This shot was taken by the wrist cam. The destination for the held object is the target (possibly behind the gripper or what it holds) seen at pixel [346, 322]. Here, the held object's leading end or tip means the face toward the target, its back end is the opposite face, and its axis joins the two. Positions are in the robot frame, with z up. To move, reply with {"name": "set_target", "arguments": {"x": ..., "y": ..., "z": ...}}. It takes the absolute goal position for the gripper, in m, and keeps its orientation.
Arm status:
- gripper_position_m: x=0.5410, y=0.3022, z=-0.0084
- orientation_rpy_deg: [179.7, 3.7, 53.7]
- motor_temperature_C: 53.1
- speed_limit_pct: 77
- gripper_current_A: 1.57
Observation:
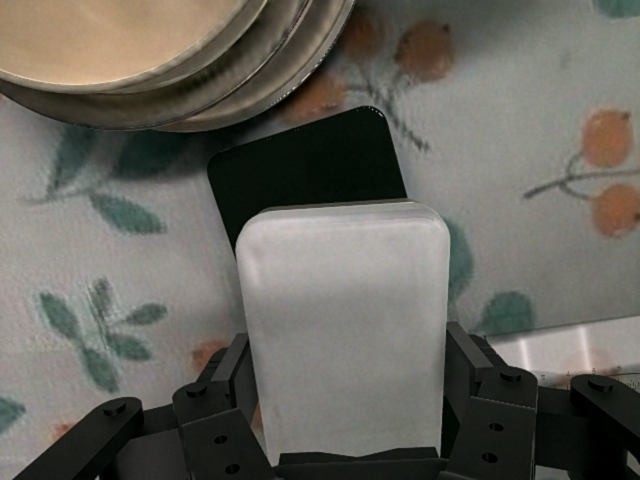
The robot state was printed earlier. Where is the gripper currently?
x=0.5410, y=0.3022, z=-0.0084
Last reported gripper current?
1.57 A
